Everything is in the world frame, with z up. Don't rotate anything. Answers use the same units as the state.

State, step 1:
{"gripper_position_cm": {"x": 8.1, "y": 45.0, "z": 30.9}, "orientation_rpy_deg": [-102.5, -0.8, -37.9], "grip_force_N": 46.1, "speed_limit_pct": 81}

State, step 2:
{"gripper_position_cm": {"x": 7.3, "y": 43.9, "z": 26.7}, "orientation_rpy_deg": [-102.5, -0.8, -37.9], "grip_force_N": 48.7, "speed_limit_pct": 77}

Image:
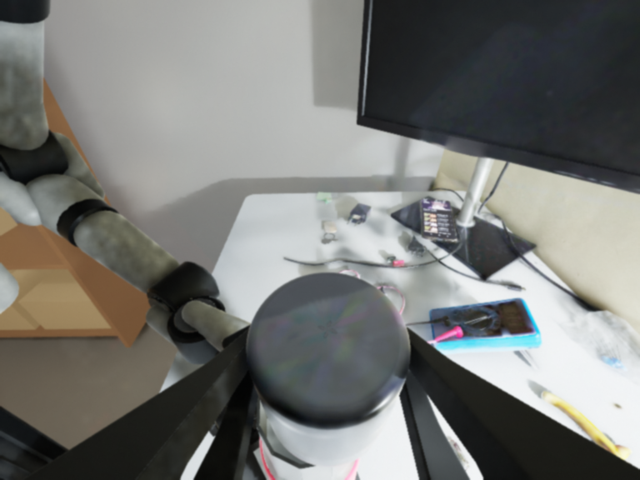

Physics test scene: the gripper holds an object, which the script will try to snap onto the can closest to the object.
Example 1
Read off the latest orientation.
[-102.5, -0.8, -37.9]
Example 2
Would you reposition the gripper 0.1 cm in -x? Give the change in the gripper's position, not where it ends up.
{"x": -0.1, "y": 0.0, "z": 0.0}
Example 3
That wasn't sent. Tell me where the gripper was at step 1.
{"x": 8.1, "y": 45.0, "z": 30.9}
